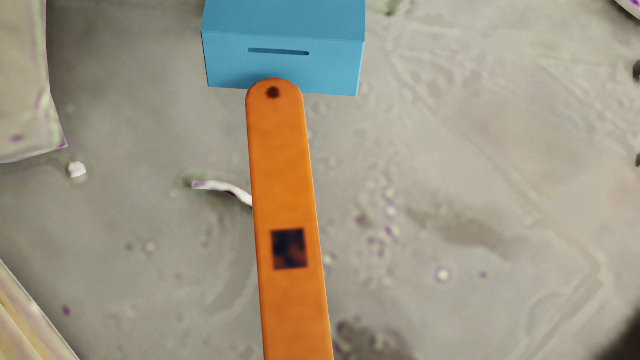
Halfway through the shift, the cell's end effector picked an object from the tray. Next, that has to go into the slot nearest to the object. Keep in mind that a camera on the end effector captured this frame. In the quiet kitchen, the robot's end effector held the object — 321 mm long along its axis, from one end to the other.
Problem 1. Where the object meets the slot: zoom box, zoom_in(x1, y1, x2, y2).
zoom_in(90, 10, 380, 300)
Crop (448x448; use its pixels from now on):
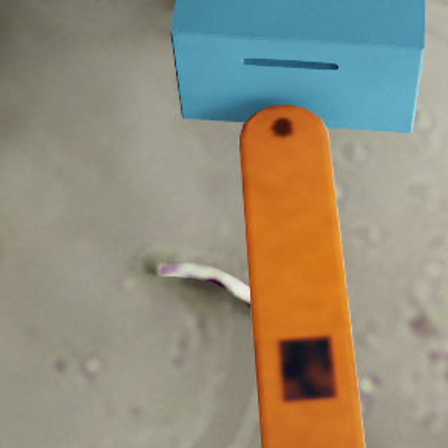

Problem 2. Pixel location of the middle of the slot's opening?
(290, 63)

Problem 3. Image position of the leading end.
(280, 105)

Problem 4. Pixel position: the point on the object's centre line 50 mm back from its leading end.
(307, 386)

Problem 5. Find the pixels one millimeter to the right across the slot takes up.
6.3

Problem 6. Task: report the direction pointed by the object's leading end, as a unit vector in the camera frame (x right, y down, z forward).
[-0.11, -0.88, 0.46]

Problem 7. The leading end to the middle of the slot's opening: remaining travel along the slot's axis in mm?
1.4 mm

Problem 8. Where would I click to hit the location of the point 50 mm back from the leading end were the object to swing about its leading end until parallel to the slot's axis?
(252, 376)

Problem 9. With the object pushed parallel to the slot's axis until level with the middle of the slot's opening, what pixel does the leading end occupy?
(281, 99)

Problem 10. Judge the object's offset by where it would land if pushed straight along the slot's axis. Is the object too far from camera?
Yes

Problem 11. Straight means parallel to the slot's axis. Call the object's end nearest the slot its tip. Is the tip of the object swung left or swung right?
It's swung left.

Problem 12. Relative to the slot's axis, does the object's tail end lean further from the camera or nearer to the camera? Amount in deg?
further, 3.4°

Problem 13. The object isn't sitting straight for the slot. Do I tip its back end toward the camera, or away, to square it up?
Toward
